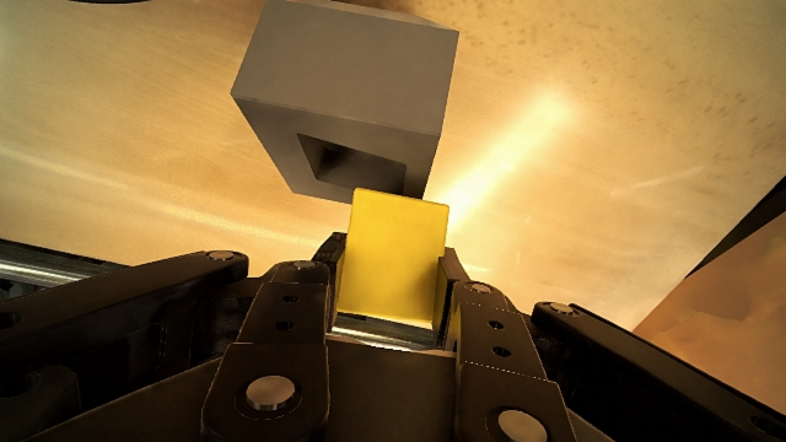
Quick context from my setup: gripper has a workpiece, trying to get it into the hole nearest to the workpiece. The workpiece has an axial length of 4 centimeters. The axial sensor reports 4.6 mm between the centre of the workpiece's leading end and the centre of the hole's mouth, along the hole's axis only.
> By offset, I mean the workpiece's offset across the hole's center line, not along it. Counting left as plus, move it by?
19 mm

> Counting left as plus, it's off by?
-19 mm

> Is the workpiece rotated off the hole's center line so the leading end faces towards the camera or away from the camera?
towards

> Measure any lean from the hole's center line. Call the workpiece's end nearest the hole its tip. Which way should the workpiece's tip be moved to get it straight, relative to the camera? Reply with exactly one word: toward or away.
away

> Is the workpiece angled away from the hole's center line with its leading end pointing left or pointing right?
left

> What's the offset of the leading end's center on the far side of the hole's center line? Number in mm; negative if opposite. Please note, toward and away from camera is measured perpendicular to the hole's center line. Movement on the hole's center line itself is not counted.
9

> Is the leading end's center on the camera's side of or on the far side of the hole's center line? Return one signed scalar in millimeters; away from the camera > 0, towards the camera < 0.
9
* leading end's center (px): (402, 204)
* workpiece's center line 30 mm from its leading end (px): (390, 285)
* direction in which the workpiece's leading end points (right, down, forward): [0.15, -0.98, 0.15]
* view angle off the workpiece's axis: 79°
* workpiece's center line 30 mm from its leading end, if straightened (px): (386, 284)
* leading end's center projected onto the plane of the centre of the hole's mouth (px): (404, 193)
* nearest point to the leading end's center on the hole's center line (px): (353, 184)
